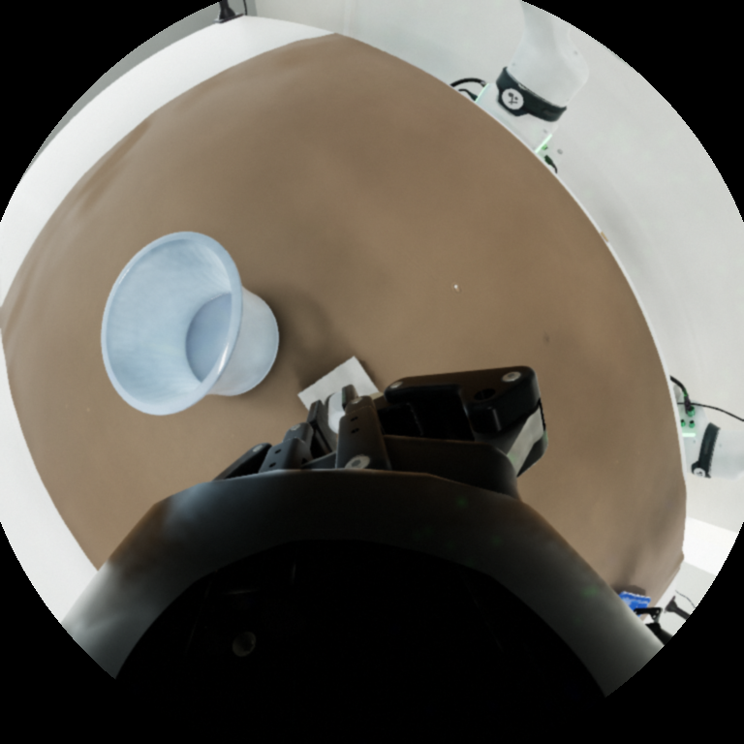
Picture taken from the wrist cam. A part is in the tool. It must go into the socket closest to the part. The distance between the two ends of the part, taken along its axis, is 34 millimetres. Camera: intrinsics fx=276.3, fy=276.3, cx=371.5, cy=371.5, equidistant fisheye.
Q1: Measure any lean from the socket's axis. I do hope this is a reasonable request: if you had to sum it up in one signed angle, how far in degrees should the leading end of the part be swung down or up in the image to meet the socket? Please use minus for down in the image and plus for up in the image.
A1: -14°
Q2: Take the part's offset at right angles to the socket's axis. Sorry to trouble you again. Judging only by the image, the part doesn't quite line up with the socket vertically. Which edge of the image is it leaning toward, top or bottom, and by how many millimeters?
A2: Top, 2 mm
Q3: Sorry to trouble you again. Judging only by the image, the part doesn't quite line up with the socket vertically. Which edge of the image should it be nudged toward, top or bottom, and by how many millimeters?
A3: Bottom, 2 mm
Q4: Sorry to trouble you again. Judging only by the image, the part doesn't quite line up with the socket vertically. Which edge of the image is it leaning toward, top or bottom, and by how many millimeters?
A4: Top, 2 mm
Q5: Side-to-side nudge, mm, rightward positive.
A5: -3 mm
